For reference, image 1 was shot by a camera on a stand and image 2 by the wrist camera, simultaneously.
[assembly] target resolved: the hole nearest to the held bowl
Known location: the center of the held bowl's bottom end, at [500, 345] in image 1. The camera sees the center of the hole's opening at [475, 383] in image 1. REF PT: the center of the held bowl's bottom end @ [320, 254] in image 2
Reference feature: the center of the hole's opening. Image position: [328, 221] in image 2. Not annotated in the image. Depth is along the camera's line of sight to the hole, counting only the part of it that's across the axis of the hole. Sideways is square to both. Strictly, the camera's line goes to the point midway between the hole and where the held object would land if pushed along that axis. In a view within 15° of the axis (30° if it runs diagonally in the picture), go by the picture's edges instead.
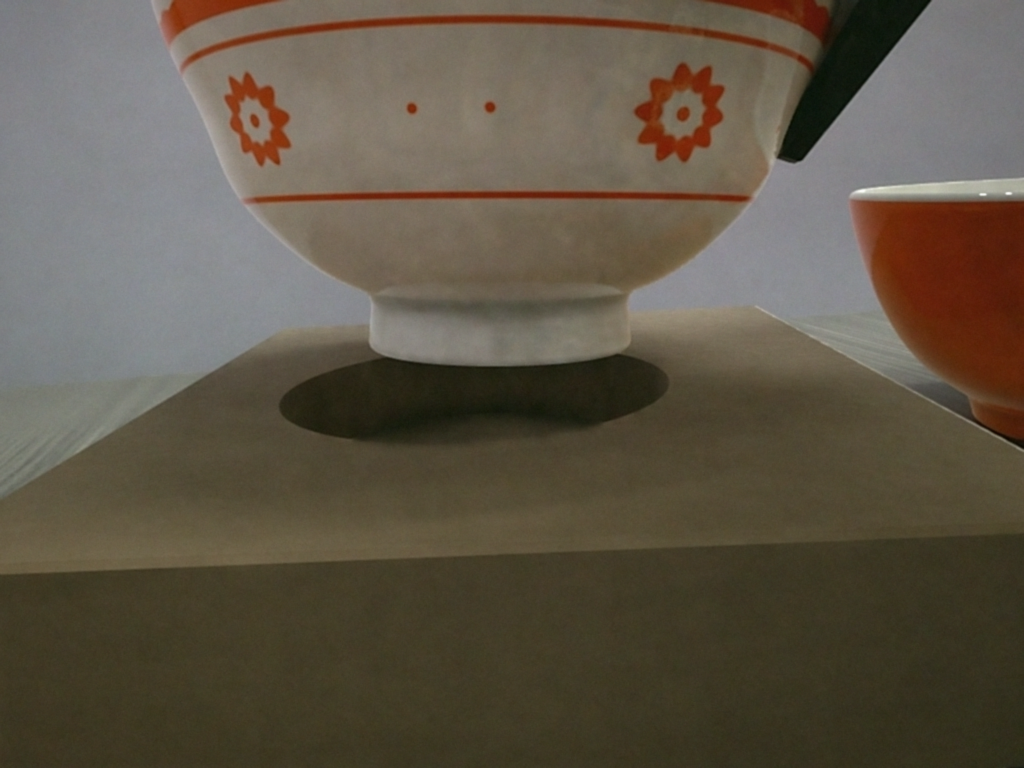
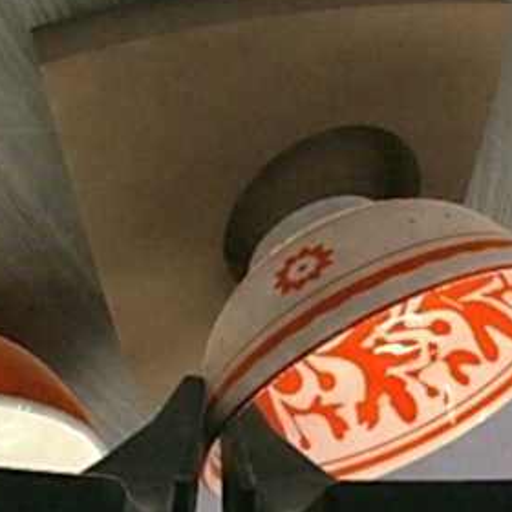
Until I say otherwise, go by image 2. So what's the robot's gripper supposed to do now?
Tilt the held bowl's rear end 4° right, pivoting on its leading end. Move the held bowl 8.2 mm right and 4.7 mm closer to the camera. Then slide it straight in.
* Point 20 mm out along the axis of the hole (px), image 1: [468, 277]
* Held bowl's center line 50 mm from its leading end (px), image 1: [498, 76]
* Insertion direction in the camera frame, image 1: [0.05, 0.97, 0.24]
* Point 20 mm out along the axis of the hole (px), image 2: [358, 263]
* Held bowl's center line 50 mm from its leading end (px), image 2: [390, 383]
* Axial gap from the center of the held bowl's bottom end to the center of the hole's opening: 5.5 mm
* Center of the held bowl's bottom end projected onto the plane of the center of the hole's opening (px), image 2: [313, 243]
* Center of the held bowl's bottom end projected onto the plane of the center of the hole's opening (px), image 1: [501, 372]
